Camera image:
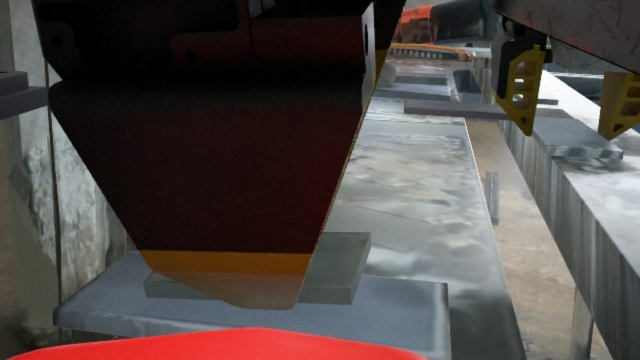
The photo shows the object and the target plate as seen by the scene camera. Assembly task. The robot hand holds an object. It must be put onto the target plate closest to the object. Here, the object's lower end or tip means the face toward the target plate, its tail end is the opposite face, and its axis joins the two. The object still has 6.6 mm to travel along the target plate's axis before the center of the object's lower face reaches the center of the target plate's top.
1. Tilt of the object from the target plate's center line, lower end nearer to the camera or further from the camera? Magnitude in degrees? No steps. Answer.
3.8° further

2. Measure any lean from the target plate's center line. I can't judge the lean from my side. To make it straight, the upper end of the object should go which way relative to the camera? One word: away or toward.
away

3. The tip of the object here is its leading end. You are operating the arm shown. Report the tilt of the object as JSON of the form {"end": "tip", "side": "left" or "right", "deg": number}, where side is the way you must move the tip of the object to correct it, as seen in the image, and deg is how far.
{"end": "tip", "side": "left", "deg": 7.2}

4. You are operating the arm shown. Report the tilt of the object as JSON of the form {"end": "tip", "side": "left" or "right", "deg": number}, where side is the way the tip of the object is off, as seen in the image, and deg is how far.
{"end": "tip", "side": "right", "deg": 7.2}

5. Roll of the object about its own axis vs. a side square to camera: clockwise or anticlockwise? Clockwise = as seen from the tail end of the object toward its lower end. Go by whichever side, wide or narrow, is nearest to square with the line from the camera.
clockwise

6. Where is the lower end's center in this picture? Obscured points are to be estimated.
[263, 272]

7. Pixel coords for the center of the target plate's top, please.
[264, 295]

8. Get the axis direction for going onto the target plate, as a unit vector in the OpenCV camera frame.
[-0.04, 0.96, 0.28]

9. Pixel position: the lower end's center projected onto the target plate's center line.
[265, 273]

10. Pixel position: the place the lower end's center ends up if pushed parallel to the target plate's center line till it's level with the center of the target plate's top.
[262, 294]
